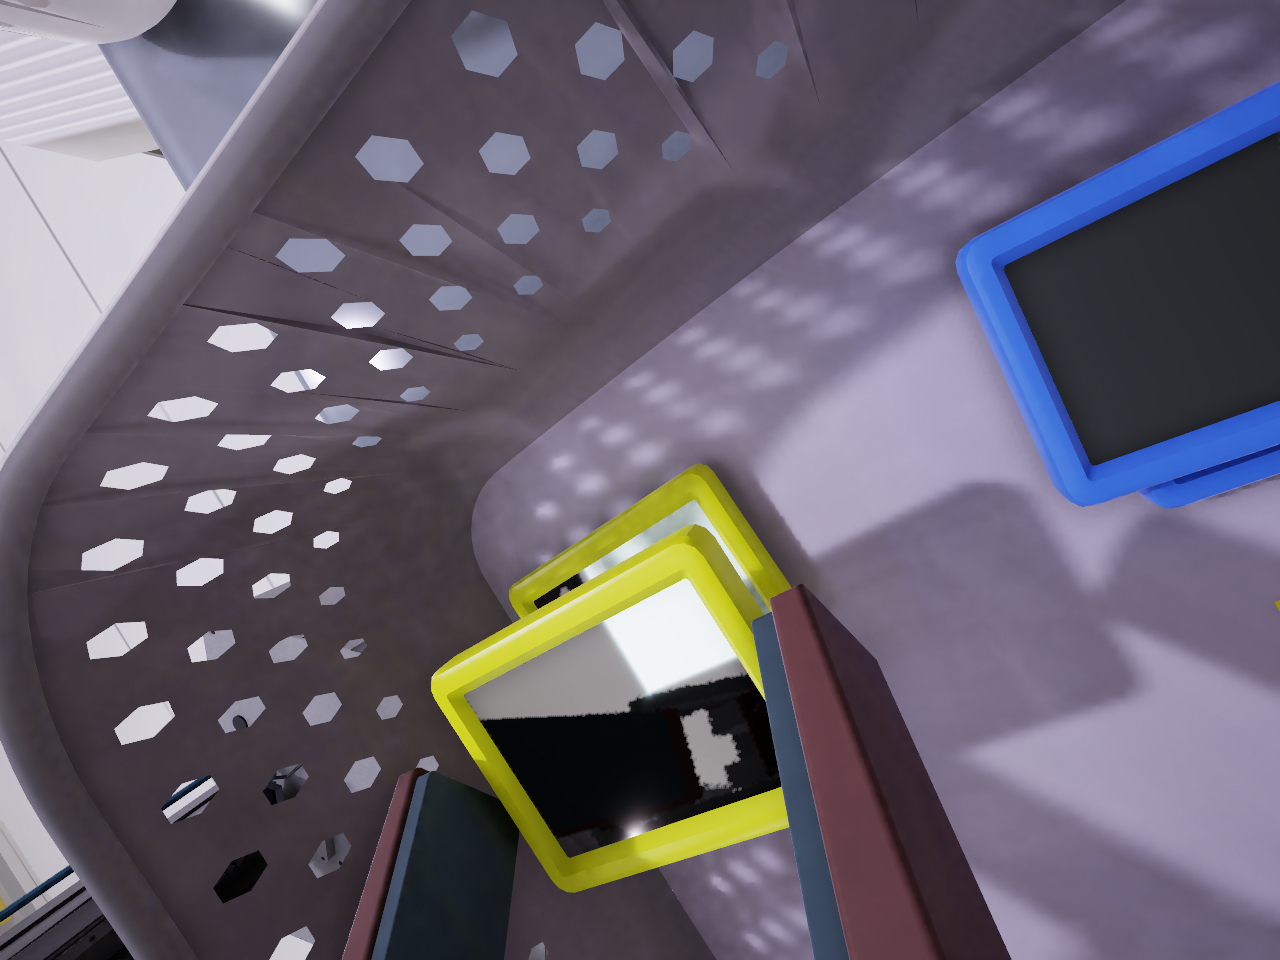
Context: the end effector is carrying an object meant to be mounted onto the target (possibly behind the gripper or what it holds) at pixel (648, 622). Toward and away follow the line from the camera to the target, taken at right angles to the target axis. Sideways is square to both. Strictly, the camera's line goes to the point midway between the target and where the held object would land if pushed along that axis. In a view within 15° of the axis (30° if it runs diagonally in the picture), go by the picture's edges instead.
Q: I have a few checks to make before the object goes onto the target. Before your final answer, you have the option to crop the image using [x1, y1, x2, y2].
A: [390, 320, 1030, 960]
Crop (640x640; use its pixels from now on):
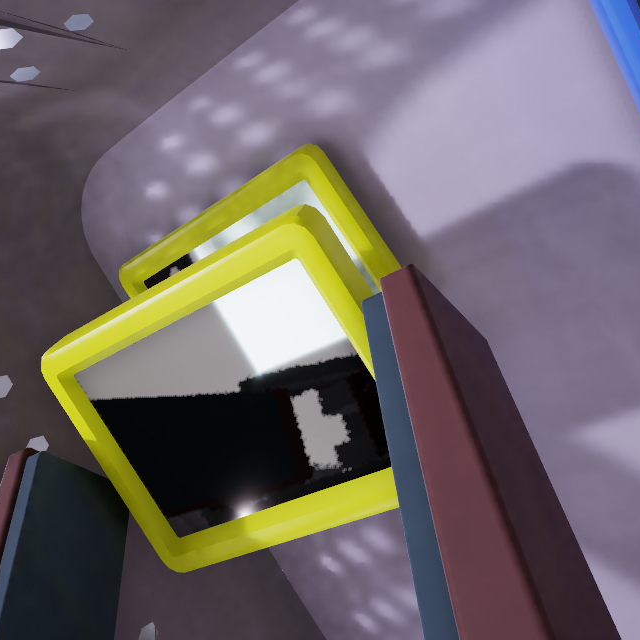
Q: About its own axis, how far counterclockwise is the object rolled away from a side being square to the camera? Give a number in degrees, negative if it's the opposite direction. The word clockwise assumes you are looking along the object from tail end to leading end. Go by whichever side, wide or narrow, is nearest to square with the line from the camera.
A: -29
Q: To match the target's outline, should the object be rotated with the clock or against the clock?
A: against
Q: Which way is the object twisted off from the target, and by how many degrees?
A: Clockwise, 2°
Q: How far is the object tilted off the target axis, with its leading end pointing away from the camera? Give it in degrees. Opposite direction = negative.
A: 0
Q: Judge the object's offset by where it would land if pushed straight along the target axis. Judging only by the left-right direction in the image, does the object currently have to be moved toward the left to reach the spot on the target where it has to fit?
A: Yes
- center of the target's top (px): (258, 302)
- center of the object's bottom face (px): (244, 389)
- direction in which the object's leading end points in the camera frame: [0.32, -0.22, 0.92]
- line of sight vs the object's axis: 39°
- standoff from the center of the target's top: 28.0 mm
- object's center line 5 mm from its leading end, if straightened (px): (233, 408)
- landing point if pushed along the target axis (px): (293, 309)
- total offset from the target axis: 7.1 mm
